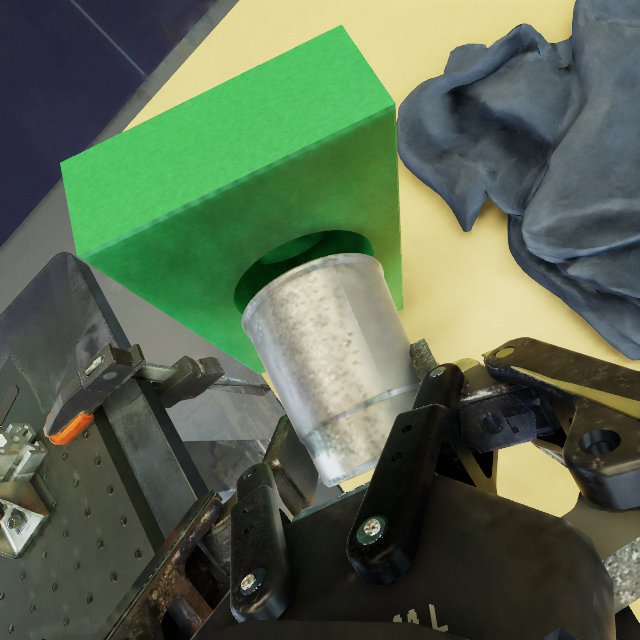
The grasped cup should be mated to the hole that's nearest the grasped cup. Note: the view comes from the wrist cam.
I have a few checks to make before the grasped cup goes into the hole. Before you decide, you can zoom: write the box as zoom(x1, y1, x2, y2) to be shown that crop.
zoom(130, 150, 470, 490)
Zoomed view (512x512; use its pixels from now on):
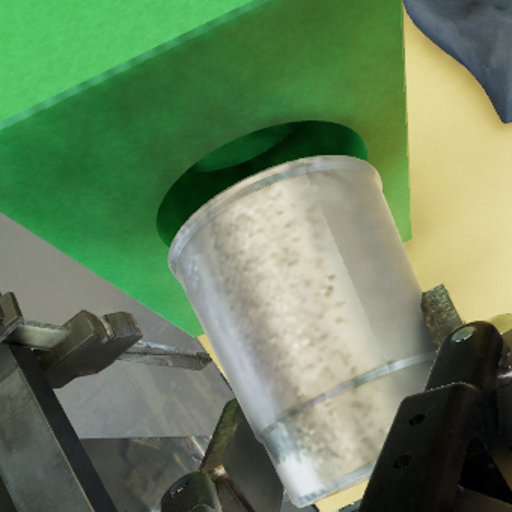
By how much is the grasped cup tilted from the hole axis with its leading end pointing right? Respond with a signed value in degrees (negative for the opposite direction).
-1
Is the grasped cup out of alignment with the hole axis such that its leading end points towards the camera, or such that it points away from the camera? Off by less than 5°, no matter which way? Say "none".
none
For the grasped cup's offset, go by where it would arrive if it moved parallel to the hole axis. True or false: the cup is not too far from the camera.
True
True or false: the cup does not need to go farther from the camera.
False
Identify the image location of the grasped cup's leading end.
[276, 226]
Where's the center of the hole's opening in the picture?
[265, 198]
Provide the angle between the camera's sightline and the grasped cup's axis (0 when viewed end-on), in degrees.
66
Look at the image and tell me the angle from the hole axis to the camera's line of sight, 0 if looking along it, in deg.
62
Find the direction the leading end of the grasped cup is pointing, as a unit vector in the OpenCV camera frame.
[-0.38, -0.85, 0.37]
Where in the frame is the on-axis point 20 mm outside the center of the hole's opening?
[290, 254]
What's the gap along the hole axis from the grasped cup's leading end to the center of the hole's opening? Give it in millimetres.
12 mm
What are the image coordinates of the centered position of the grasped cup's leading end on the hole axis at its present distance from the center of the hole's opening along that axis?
[280, 232]
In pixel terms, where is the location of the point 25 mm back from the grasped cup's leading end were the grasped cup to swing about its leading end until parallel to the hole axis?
[310, 302]
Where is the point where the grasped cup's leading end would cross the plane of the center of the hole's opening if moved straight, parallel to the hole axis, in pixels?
[261, 192]
